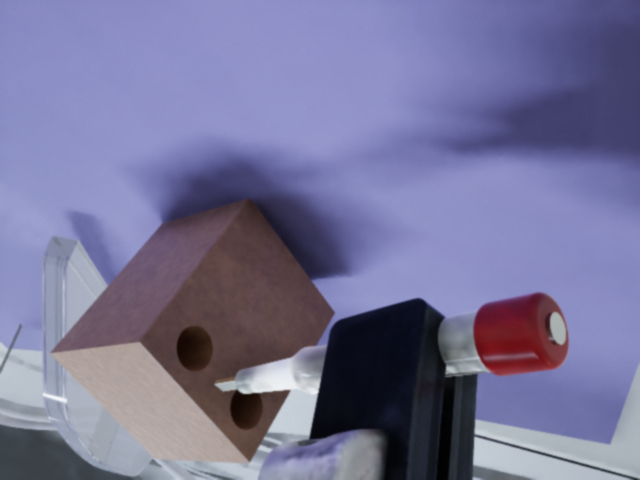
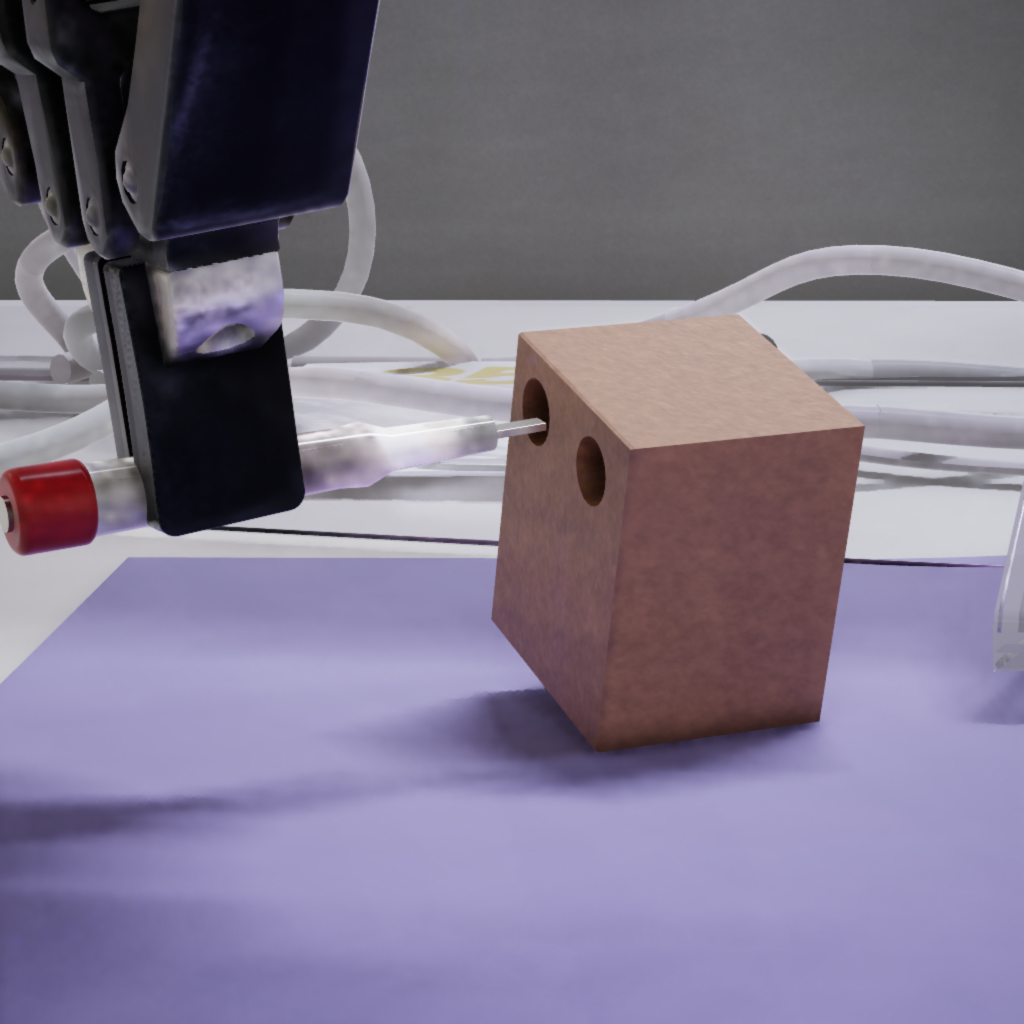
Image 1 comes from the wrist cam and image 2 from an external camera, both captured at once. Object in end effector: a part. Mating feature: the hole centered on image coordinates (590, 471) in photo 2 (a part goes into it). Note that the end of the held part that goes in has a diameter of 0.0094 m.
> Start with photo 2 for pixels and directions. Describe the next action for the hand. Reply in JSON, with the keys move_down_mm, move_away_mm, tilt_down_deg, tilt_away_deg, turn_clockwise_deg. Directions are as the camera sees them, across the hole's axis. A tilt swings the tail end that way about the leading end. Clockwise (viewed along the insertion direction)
{"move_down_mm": 7.5, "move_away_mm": -5.0, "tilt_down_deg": -4, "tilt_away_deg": 2, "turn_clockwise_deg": 0}

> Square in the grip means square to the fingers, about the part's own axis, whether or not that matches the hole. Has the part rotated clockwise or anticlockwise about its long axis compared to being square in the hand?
Clockwise
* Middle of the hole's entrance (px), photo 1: (195, 348)
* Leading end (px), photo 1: (219, 385)
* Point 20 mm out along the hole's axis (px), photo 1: (255, 342)
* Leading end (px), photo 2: (542, 424)
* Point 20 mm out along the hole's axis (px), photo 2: (462, 484)
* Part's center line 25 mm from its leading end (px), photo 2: (385, 450)
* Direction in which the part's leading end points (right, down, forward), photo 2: [0.90, -0.16, 0.41]
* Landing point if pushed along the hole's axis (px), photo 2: (572, 421)
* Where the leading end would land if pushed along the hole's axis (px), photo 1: (205, 386)

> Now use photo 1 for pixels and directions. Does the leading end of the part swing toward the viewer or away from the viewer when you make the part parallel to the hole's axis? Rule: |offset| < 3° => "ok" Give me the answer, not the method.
ok

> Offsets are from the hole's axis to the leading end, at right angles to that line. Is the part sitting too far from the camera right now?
Yes

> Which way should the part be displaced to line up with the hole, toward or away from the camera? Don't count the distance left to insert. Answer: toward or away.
toward
